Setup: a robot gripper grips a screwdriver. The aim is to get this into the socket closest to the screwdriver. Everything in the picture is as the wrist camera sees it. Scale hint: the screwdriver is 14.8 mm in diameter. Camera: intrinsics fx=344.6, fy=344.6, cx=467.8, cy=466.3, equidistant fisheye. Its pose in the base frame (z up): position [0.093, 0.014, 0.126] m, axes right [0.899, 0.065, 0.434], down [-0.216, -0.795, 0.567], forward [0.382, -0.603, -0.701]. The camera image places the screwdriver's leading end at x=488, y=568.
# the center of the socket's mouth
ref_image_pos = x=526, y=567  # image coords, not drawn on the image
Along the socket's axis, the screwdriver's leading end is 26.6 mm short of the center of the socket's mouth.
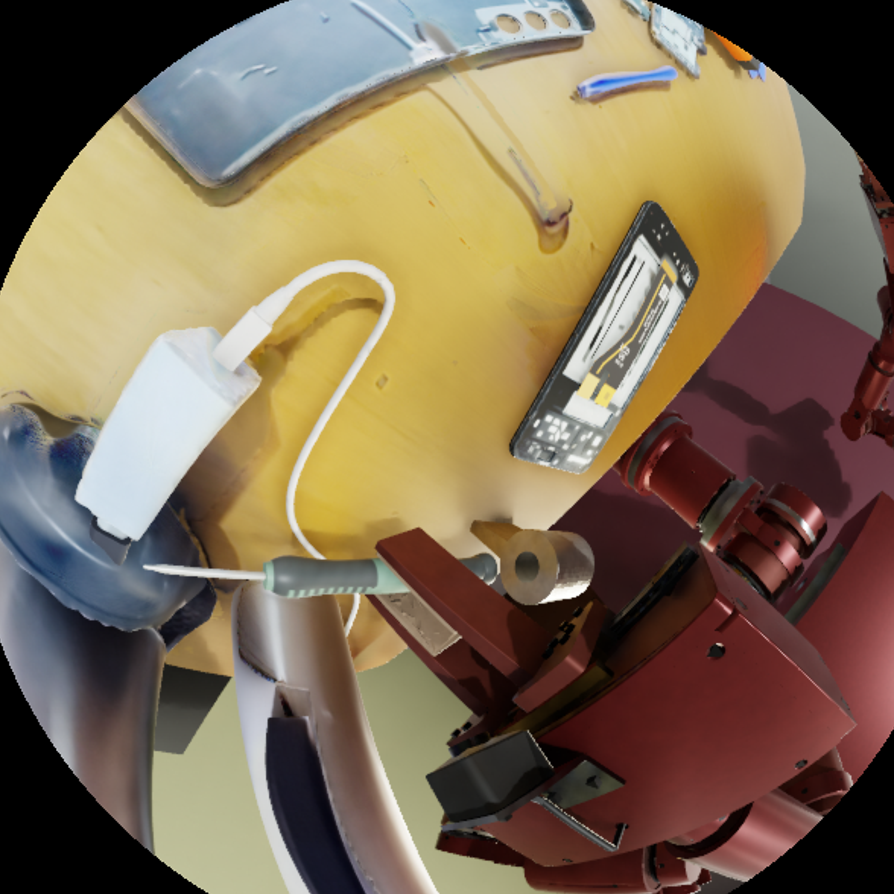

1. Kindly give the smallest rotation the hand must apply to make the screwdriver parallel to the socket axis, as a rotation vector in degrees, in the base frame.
[-2, -4, 1]
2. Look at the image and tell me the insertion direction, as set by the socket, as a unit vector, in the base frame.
[0.88, -0.47, 0.00]
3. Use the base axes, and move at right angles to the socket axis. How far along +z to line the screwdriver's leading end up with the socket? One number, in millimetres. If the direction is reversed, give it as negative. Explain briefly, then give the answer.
Move down in the image ≈ 0.0 mm, along [-0.31, -0.59, 0.75]
Move farther from the camera ≈ -0.2 mm, along [-0.35, -0.66, -0.66]
z: 0.0 × 0.75 + -0.2 × -0.66 = 0.1 mm
So: 0.1
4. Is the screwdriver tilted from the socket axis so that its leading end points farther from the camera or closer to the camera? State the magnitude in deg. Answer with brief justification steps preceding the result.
If it were straight, the screwdriver would be seen about 46° from end-on
It's seen about 43° from end-on
Its tail end leans 46 - 43 = 3° closer to the camera, so its leading end points farther from the camera
So: farther, 3°
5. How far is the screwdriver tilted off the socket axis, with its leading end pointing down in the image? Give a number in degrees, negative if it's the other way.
-3
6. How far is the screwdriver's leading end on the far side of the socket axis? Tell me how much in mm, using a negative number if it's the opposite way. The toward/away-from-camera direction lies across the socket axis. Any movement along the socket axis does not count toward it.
0.2
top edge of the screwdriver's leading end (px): x=487, y=553
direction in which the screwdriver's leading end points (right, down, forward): [0.72, 0.14, 0.68]
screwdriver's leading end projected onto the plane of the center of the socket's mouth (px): x=526, y=567
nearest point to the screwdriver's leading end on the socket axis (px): x=488, y=568
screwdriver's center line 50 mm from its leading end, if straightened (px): x=390, y=567
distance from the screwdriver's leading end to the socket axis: 0.2 mm
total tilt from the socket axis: 5°
